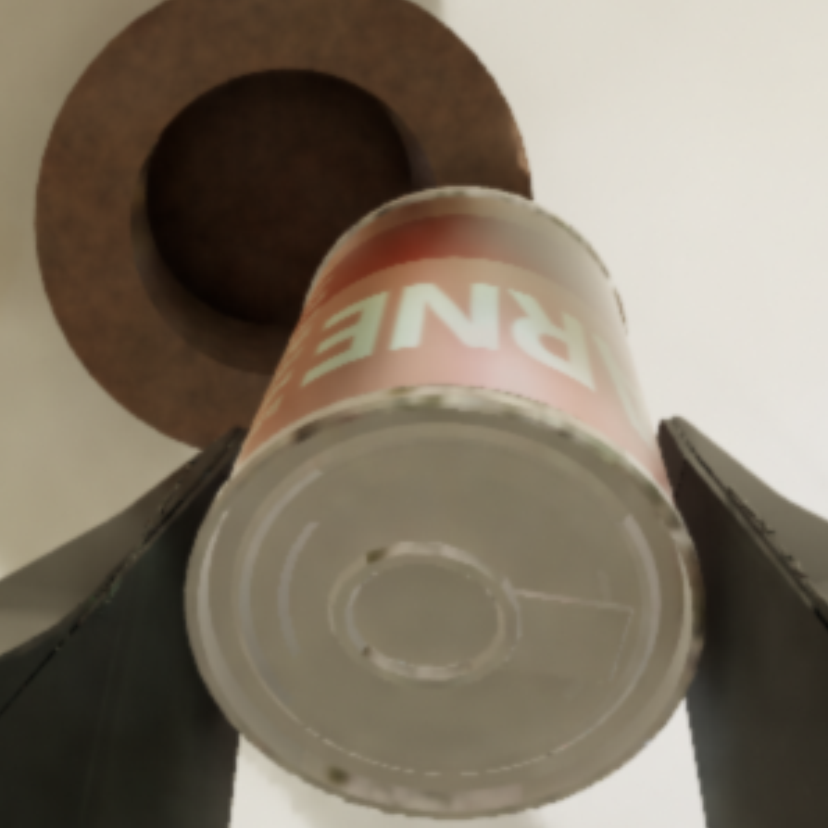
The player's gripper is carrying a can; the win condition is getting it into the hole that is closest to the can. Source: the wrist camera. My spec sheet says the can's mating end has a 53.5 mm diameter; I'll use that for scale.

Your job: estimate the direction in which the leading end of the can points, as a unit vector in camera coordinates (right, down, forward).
[-0.04, -0.38, 0.92]

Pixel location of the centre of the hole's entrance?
(286, 226)

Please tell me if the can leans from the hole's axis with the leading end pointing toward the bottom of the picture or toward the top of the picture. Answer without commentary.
up

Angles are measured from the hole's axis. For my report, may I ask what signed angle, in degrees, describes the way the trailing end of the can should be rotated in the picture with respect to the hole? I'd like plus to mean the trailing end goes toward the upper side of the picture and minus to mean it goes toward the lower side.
+4.2°

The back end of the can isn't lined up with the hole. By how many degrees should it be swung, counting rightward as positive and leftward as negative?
+12.6°

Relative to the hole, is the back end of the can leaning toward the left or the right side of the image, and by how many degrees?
Toward the left side, 12.6 degrees

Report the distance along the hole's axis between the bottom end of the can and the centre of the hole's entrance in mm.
Can't tell exactly when looking along the axis: about 26 to 48 mm. A side view would settle it.

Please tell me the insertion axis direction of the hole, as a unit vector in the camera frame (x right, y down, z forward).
[-0.26, -0.30, 0.92]

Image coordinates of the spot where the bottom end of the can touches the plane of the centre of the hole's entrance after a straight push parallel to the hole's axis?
(433, 301)

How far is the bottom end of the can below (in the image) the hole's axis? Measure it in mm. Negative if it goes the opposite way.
16.1

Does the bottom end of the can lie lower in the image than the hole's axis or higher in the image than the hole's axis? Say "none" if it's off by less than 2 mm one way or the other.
lower

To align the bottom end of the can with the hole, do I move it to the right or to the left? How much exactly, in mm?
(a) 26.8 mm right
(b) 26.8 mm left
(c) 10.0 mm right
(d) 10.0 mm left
b

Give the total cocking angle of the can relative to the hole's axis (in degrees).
13.3
